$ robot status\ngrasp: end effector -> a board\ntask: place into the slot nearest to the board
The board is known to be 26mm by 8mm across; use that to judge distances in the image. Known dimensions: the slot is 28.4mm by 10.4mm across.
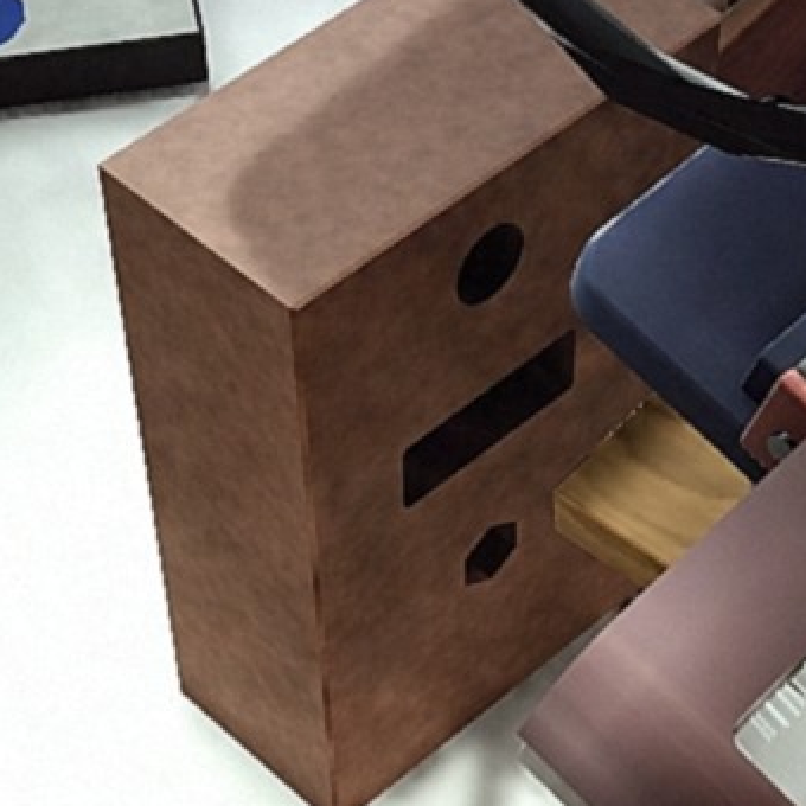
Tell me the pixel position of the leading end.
[624, 439]
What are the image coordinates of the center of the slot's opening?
[490, 417]
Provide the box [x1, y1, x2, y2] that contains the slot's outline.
[401, 325, 575, 511]
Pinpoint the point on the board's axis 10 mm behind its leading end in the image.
[691, 482]
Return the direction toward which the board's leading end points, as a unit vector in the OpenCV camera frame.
[-0.73, -0.52, 0.44]
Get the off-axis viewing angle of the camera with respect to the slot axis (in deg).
61.2°
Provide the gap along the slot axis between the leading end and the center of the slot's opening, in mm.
14.0 mm
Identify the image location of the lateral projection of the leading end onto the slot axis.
[576, 481]
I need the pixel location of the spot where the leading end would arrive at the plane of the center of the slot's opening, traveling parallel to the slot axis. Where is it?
[537, 376]
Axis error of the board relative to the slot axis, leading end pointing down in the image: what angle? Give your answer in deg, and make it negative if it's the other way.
2.9
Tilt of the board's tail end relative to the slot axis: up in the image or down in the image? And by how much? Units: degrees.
Up, 2.9°
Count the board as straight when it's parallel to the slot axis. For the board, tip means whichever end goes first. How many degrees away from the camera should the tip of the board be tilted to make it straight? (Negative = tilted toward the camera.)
2.4°
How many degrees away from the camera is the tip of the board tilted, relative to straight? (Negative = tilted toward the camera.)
-2.4°
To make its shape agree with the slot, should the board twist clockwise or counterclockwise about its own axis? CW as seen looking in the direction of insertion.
Clockwise
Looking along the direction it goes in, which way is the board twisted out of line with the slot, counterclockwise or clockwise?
It's twisted 5.2° counterclockwise out of line.
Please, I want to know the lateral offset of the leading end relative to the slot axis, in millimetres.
7.9 mm
